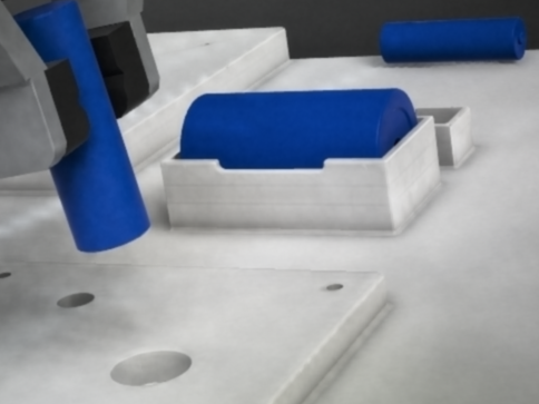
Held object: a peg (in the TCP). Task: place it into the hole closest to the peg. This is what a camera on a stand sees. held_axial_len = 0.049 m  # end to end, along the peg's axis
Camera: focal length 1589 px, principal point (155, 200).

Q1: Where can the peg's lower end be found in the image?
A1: (114, 237)
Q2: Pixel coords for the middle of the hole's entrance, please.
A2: (150, 367)
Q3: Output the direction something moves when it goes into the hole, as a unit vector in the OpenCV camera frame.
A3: [0.16, 0.94, 0.30]
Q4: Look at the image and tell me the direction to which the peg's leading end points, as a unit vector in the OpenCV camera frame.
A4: [0.30, 0.92, 0.25]
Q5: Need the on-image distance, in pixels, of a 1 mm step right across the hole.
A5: 4.8
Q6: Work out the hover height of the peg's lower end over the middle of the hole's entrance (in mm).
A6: 29.5 mm
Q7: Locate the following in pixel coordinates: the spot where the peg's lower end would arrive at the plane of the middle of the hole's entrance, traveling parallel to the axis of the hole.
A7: (138, 368)
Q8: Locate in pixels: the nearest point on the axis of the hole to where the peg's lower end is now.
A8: (127, 236)
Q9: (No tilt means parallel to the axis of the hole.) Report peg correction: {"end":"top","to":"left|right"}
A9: {"end":"top","to":"right"}
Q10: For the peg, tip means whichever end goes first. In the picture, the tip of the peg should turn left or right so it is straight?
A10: left
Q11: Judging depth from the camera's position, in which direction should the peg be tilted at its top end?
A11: Toward the camera's position
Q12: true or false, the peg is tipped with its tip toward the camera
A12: true
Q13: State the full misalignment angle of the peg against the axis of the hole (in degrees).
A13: 9°
